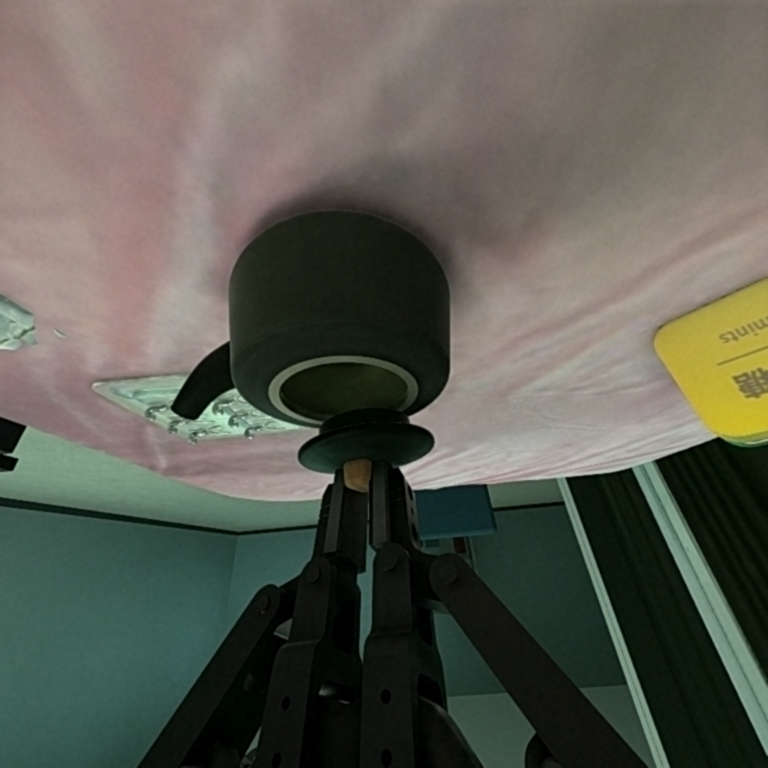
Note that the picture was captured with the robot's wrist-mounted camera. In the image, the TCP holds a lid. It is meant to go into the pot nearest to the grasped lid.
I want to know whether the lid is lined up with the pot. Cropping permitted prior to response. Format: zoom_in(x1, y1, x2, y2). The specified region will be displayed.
zoom_in(260, 310, 490, 540)
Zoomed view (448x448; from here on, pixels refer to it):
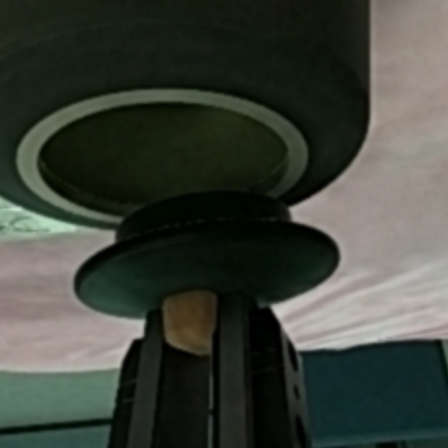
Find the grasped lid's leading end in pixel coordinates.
(204, 229)
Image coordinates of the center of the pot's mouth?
(167, 171)
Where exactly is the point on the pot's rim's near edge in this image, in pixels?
(160, 101)
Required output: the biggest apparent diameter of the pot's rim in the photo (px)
254 px
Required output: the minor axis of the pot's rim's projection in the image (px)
117 px
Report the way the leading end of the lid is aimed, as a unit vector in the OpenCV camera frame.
[-0.13, -0.86, 0.50]
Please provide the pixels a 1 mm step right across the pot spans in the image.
4.9
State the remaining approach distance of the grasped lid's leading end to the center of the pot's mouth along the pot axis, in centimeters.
0.31 cm
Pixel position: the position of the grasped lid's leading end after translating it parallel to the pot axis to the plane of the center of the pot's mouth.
(203, 217)
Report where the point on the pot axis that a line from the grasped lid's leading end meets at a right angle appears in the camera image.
(167, 185)
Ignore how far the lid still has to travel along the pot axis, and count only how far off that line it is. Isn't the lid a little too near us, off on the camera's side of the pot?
No
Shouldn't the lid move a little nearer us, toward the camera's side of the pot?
Yes
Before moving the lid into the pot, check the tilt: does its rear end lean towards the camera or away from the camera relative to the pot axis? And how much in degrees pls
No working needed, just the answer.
towards, 0.6°
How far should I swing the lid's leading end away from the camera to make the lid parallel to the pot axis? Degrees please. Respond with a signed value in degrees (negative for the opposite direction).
-0.6
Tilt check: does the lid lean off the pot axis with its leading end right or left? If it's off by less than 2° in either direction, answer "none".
left
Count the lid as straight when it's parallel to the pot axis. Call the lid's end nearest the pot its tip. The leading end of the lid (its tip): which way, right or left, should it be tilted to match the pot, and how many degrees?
Right, 3.2°
